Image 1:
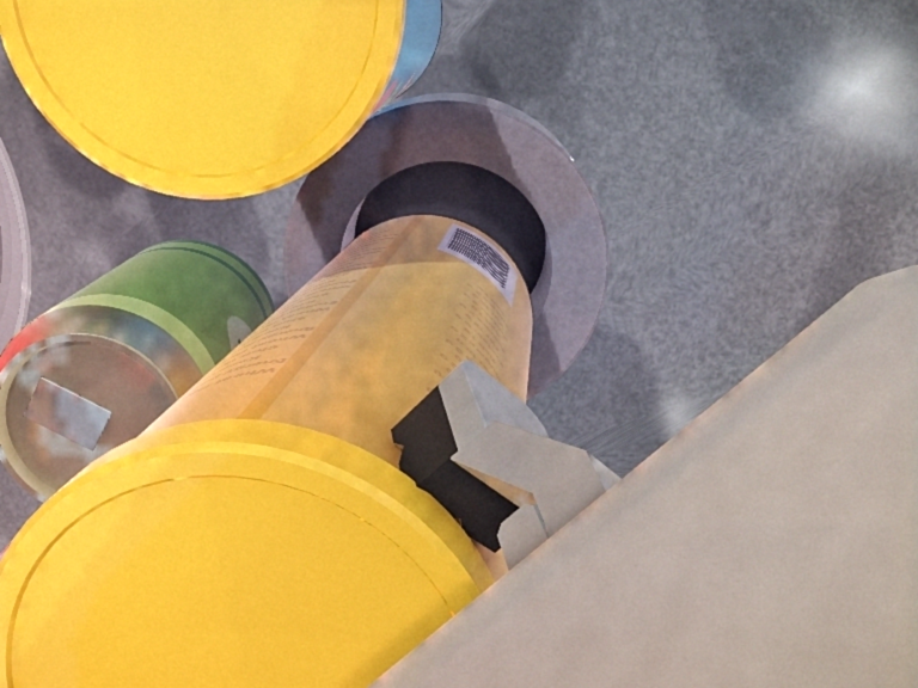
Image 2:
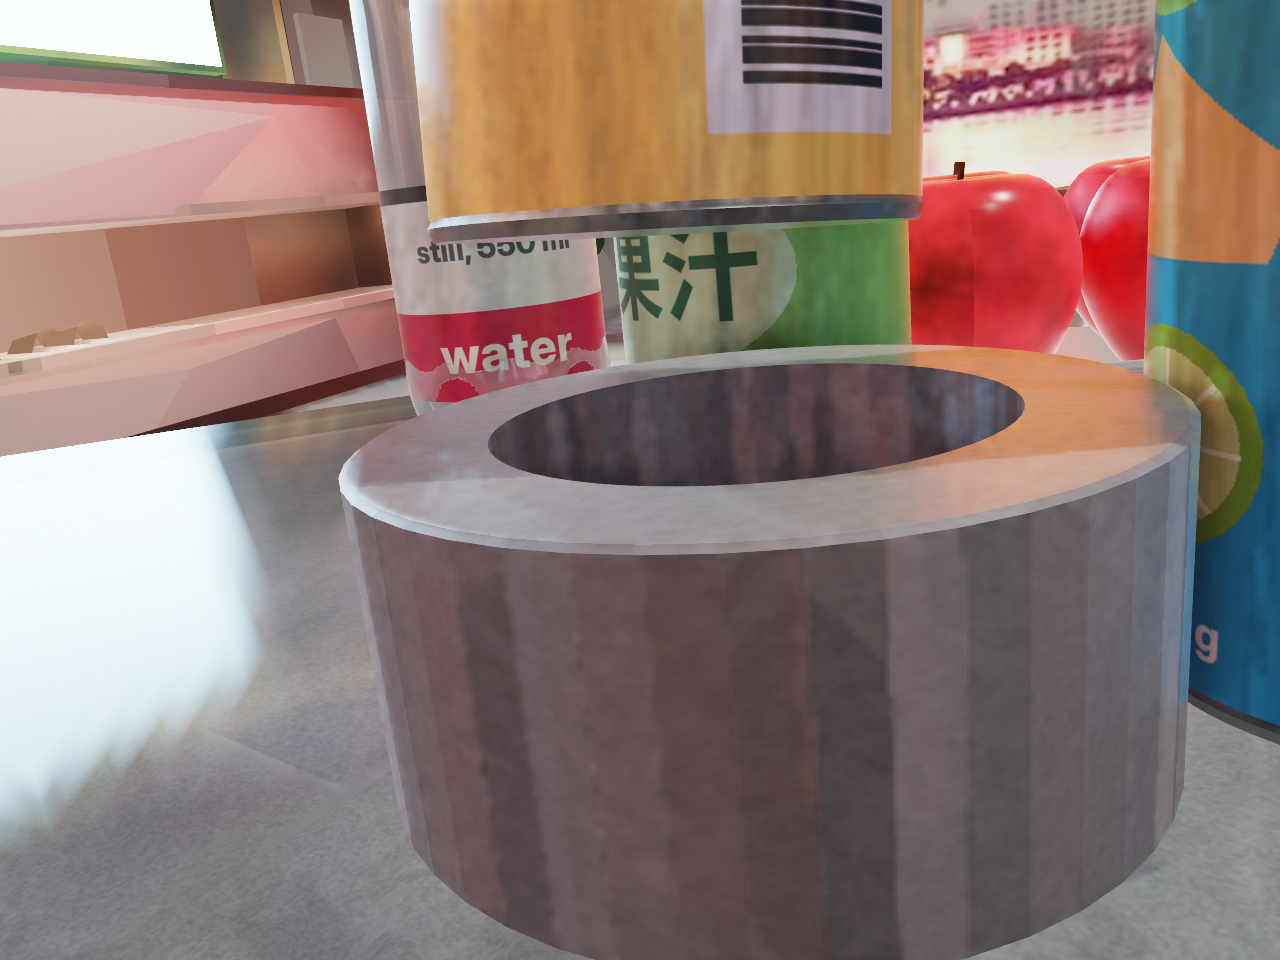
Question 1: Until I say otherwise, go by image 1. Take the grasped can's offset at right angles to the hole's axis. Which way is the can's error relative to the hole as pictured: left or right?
Left
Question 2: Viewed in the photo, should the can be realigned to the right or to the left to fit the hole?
Right
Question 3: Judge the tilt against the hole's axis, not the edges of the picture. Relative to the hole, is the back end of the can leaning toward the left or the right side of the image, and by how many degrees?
Toward the left side, 4 degrees
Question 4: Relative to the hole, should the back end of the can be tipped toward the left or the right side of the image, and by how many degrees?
Toward the right side, 4 degrees
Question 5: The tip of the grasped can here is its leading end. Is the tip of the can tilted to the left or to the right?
The tip is tilted to the right.
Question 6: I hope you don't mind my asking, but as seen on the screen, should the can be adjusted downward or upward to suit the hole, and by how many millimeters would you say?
Upward, 11.1 mm
